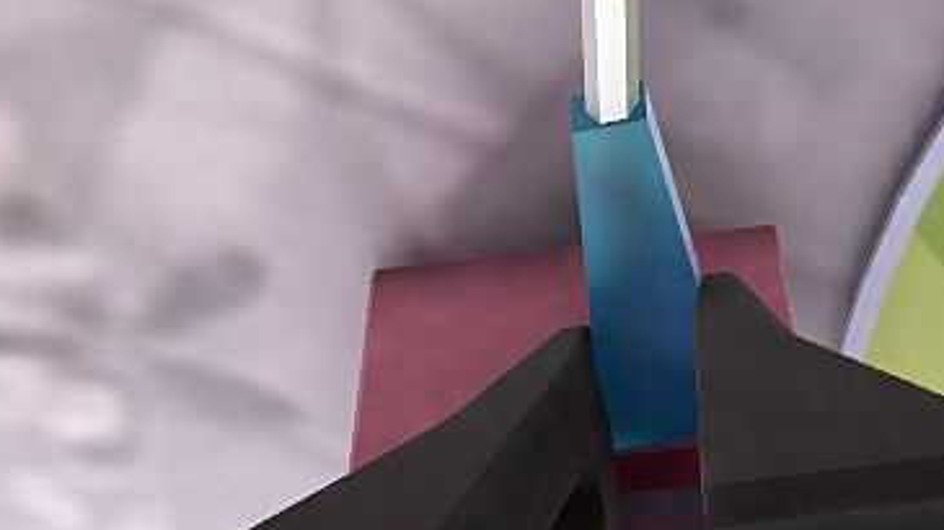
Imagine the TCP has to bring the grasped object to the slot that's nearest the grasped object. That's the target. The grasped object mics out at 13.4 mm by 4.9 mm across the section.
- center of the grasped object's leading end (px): (670, 425)
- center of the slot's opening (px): (678, 468)
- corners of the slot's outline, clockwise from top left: (603, 456), (750, 441), (755, 479), (604, 495)
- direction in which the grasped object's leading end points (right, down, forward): [0.18, 0.65, 0.74]
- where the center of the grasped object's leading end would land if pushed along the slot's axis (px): (672, 443)

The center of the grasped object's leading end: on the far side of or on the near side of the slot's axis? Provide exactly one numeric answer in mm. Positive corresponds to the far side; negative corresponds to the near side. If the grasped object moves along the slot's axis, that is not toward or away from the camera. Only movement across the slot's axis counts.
3.8

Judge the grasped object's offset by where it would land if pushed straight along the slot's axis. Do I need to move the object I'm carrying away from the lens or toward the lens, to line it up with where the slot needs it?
I need to move it toward the lens.

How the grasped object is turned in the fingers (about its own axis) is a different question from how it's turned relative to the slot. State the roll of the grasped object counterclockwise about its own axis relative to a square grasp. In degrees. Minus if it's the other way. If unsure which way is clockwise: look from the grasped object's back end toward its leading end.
1

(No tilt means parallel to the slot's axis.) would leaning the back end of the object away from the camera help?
yes

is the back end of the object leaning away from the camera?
no

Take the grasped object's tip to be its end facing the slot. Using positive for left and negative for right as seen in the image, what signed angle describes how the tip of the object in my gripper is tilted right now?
-2°

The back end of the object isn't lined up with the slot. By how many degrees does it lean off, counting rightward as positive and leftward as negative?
-2°

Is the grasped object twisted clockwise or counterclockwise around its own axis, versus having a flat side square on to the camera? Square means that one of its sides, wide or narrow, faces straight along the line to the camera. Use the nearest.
clockwise
